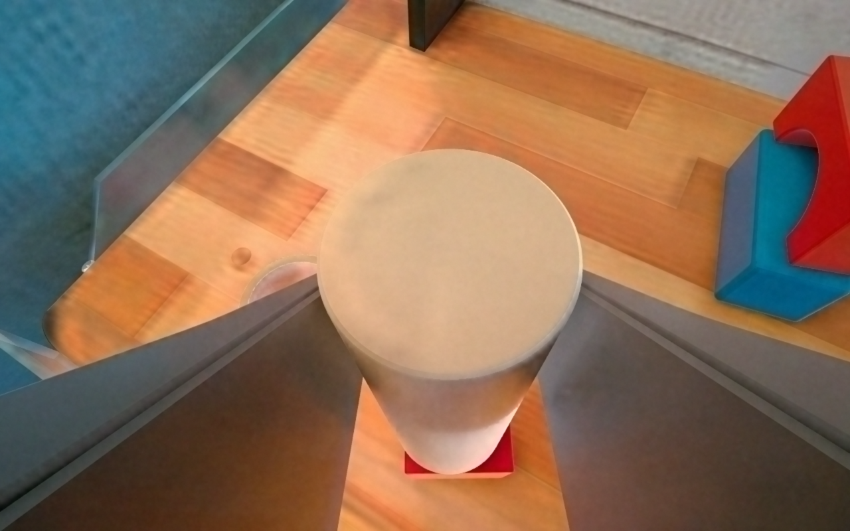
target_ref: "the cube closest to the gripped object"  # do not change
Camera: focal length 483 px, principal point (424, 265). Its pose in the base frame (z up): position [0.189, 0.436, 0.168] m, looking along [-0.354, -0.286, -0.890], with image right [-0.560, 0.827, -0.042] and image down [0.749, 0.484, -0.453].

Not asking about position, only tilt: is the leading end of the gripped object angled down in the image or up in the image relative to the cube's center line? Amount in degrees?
1.7 degrees down
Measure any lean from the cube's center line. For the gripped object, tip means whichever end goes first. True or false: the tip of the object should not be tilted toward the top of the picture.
False
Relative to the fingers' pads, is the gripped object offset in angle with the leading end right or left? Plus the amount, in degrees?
0.2 degrees left
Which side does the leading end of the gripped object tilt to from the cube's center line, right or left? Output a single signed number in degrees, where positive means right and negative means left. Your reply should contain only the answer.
0.1
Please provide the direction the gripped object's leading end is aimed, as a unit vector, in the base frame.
[0.02, 0.02, -1.00]
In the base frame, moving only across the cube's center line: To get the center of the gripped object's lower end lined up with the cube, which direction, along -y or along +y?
+y
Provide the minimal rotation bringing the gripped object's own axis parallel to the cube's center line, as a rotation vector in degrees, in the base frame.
[-1, 1, 0]
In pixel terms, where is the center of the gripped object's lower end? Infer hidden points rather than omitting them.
(448, 416)
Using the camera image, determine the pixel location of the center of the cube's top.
(457, 417)
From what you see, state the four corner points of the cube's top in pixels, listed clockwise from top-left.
(404, 367), (505, 365), (515, 473), (403, 474)
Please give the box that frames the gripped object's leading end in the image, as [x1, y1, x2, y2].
[395, 364, 502, 474]
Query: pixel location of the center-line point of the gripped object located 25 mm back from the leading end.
(448, 393)
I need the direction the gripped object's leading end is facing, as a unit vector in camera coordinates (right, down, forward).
[0.04, 0.48, 0.88]
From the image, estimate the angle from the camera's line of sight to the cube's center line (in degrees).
9.5
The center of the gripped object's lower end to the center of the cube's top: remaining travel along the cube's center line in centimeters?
Hard to tell from nearly end-on: probably 0.00 to 0.90 cm. A look from the side would help.
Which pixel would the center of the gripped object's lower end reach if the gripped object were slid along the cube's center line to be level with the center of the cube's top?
(448, 418)
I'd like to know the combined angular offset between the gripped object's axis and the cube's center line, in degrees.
1.7
